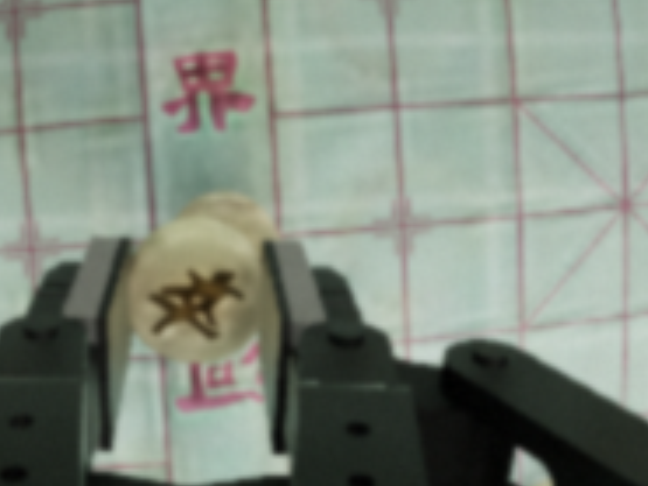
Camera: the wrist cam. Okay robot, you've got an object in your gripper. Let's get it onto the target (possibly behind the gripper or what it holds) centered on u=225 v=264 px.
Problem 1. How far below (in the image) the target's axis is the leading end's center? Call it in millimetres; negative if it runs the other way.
-0.5

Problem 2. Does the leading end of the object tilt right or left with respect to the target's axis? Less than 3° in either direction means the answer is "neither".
neither

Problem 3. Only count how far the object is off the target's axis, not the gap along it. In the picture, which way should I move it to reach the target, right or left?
right

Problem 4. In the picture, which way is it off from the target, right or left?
left

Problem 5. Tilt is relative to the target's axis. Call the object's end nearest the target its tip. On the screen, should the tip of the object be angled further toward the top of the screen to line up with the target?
No

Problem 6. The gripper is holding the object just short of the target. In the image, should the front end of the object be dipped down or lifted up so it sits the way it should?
down

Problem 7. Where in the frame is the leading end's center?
(196, 280)

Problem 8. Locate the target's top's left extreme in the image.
(164, 264)

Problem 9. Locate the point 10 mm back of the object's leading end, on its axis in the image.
(195, 302)

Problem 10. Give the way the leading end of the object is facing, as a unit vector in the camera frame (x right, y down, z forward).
[-0.01, -0.28, 0.96]

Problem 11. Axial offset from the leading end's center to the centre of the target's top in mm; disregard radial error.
Hard to tell when looking along the axis: roughly 3 to 22 mm. A side view would settle it.

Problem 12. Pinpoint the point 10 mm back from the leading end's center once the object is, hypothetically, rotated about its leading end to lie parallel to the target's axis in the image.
(195, 291)

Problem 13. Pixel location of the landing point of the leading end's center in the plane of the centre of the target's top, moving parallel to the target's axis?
(197, 261)

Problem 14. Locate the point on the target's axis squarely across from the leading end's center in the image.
(227, 282)
